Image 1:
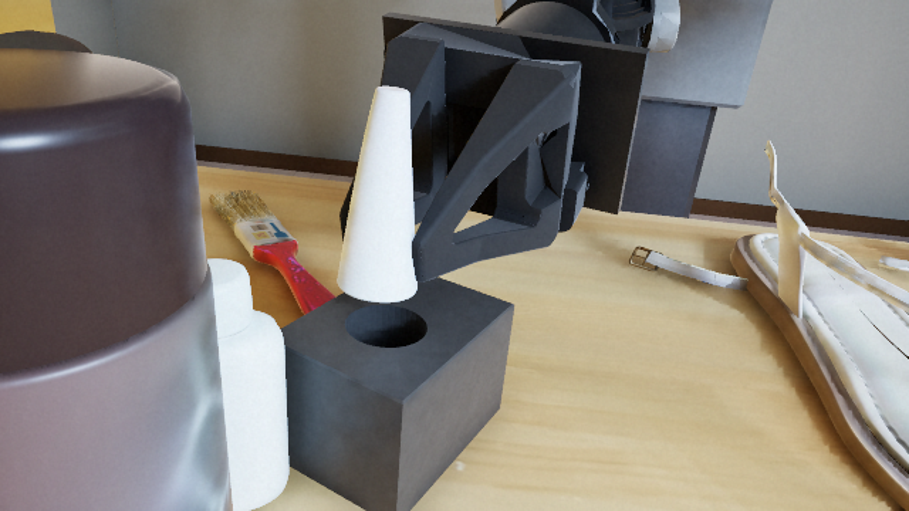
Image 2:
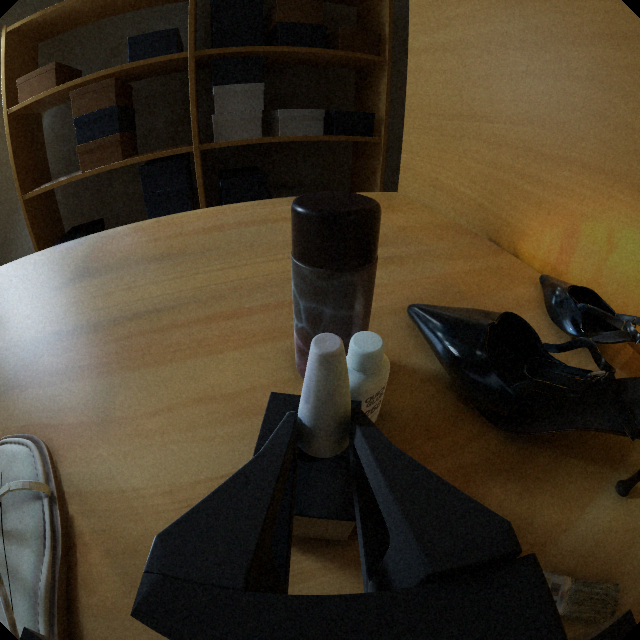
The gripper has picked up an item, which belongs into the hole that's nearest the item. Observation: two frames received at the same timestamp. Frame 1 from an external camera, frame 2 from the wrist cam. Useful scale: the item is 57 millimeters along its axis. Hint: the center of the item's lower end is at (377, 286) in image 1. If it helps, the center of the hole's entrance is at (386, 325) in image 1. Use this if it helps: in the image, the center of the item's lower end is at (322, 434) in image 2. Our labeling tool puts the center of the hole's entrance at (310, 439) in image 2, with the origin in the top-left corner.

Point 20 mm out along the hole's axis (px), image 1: (389, 263)
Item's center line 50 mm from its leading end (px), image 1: (390, 114)
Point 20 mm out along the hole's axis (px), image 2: (310, 415)
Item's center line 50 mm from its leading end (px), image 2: (326, 357)
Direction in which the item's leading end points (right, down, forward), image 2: [-0.02, 0.74, 0.67]
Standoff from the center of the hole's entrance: 9.8 mm
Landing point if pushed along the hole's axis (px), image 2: (322, 445)
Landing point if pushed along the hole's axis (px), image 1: (376, 315)
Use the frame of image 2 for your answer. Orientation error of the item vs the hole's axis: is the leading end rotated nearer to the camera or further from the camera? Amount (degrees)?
Further, 5°
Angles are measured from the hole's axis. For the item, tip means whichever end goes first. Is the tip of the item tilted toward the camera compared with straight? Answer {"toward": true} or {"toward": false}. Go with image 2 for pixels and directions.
{"toward": false}
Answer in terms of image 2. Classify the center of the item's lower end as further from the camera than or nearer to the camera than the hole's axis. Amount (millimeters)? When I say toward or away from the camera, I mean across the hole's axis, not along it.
Nearer, 3.0 mm
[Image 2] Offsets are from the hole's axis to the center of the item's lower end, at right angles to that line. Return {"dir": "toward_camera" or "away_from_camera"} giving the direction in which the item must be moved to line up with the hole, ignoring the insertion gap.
{"dir": "away_from_camera"}
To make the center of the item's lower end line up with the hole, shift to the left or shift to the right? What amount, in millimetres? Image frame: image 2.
Left, 5.2 mm
